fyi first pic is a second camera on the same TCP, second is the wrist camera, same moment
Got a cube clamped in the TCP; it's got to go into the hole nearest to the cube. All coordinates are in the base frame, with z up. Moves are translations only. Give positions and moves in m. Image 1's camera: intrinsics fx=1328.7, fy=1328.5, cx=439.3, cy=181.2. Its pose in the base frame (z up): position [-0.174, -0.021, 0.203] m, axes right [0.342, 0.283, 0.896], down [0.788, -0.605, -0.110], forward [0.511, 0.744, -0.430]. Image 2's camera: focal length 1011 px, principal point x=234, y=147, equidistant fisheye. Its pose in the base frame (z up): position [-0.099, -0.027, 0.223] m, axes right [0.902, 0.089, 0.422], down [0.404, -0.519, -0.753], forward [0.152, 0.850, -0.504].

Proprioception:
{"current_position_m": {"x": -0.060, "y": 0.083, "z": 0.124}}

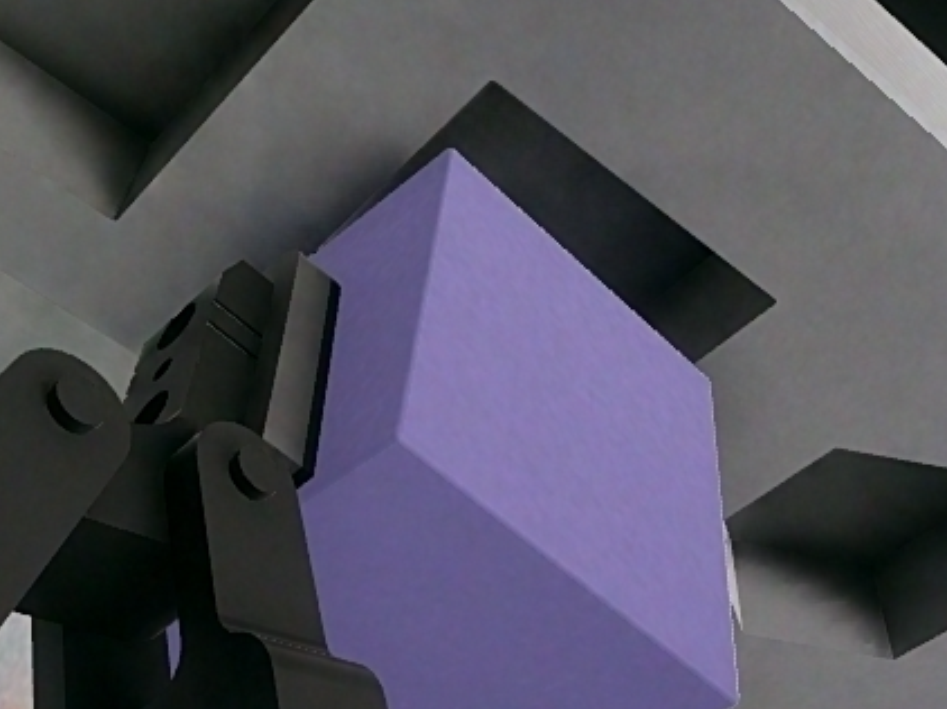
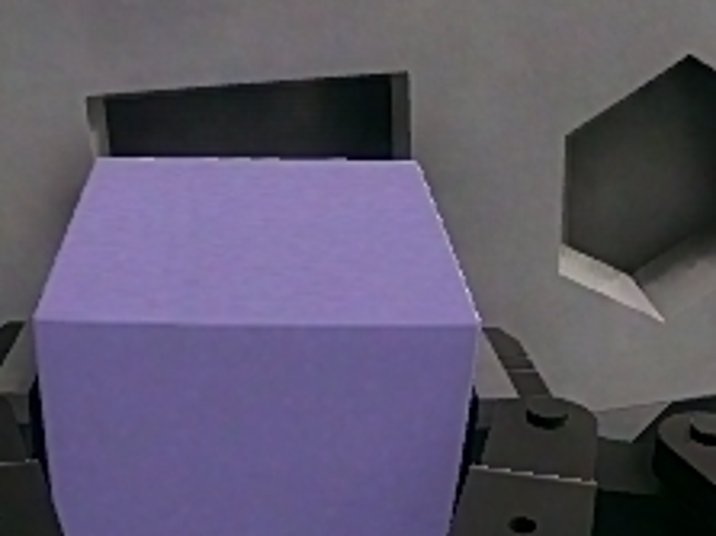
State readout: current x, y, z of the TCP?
{"x": -0.060, "y": 0.083, "z": 0.124}
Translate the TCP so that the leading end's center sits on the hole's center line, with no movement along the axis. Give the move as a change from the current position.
{"x": -0.004, "y": 0.002, "z": 0.009}
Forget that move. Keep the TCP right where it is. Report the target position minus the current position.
{"x": 0.000, "y": 0.000, "z": 0.000}
